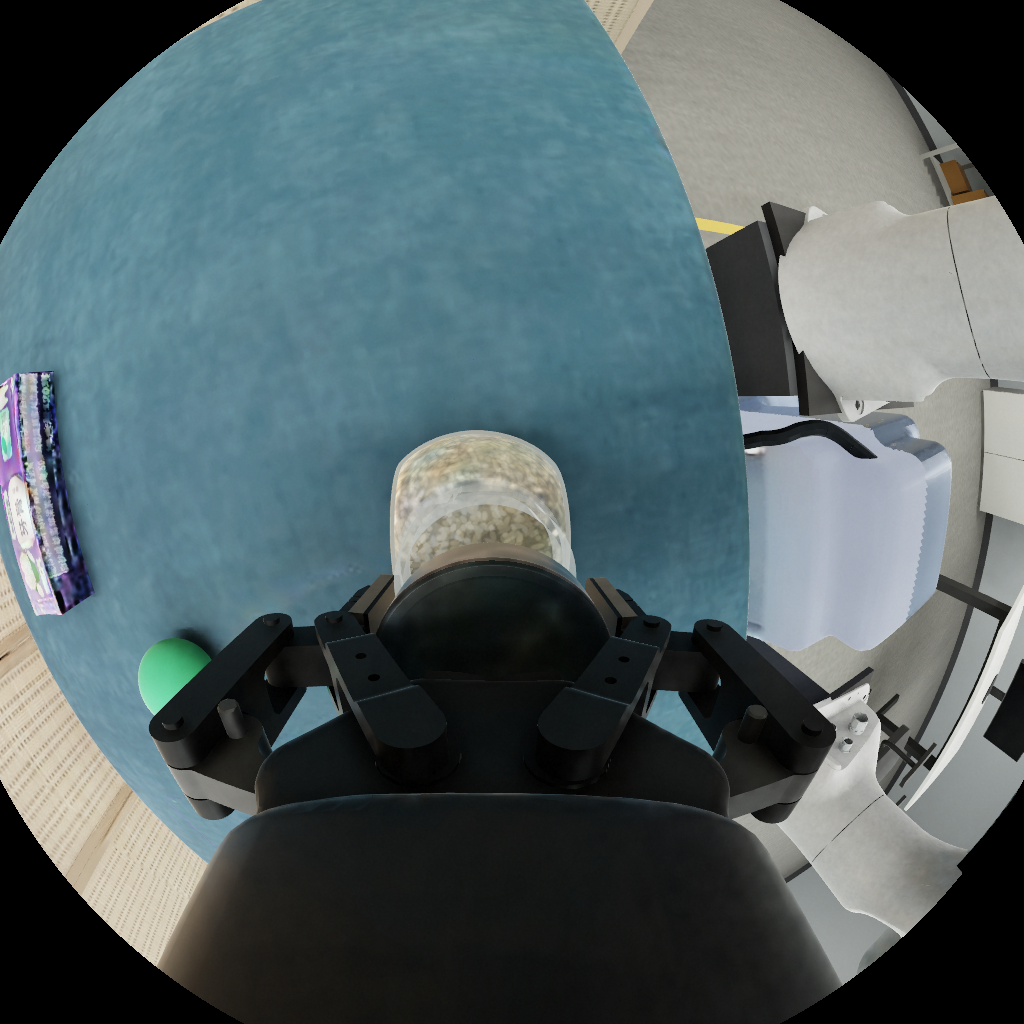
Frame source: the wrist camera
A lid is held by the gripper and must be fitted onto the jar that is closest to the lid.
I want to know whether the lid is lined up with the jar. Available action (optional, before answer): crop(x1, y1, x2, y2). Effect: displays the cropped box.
crop(270, 360, 660, 750)
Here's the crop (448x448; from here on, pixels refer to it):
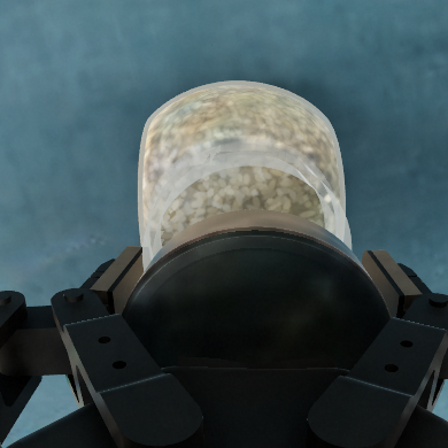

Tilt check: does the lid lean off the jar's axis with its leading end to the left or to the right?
Right

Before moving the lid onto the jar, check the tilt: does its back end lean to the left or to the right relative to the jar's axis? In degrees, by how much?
Left, 4°

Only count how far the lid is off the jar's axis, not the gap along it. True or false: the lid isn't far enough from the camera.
False

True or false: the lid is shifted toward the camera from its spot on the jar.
False

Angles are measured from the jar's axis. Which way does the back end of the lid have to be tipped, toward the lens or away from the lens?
Away from the lens

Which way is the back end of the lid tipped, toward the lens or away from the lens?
Toward the lens
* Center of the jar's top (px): (248, 259)
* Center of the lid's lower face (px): (255, 328)
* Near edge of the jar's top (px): (230, 155)
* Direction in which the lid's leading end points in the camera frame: [-0.05, -0.12, 0.99]
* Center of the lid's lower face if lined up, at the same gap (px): (253, 283)
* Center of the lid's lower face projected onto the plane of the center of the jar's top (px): (250, 301)
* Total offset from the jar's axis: 13.8 mm
